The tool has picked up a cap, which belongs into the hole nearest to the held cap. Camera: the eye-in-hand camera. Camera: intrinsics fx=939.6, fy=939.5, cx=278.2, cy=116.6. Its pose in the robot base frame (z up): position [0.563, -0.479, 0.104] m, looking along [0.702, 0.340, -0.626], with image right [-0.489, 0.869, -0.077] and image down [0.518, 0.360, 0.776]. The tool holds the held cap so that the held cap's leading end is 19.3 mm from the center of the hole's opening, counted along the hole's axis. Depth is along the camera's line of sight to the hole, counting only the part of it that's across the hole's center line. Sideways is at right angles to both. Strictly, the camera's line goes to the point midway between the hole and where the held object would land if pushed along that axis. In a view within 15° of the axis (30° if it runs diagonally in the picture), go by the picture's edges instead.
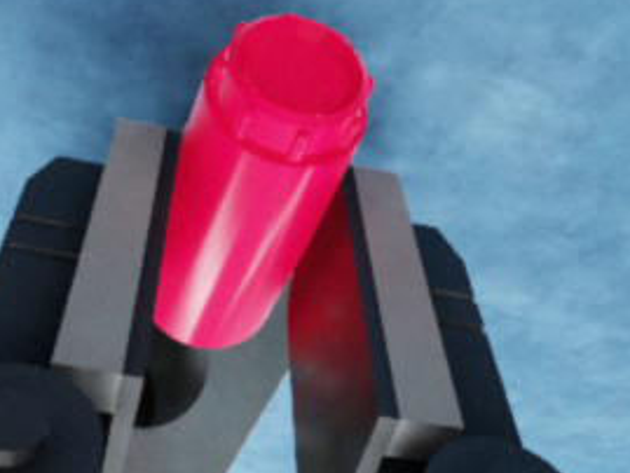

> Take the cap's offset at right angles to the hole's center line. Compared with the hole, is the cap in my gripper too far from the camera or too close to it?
It's too far from the camera.

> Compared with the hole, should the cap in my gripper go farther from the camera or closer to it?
It should go closer to the camera.

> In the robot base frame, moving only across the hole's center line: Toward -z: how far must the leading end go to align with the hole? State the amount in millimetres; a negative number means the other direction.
-2

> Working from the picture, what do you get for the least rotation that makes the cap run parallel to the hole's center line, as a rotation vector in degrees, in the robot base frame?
[0, 1, -15]

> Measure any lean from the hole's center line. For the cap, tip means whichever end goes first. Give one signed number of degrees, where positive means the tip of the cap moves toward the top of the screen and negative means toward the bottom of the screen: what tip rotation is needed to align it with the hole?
12

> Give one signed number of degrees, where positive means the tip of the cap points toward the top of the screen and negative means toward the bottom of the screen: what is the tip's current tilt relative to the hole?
-12

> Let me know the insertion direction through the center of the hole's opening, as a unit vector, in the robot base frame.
[1.00, 0.00, 0.00]

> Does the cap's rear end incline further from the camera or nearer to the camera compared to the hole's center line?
Nearer

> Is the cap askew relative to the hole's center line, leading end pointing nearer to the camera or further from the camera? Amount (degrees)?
Further, 8 degrees
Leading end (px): (206, 287)
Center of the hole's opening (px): (139, 350)
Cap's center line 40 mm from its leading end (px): (290, 89)
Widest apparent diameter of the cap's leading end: 135 px
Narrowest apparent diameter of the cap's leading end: 119 px
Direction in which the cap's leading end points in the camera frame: [-0.26, 0.60, 0.76]
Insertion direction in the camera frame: [-0.49, 0.52, 0.70]
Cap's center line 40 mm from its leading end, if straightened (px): (387, 125)
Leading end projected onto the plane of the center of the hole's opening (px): (146, 341)
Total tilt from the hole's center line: 15 degrees
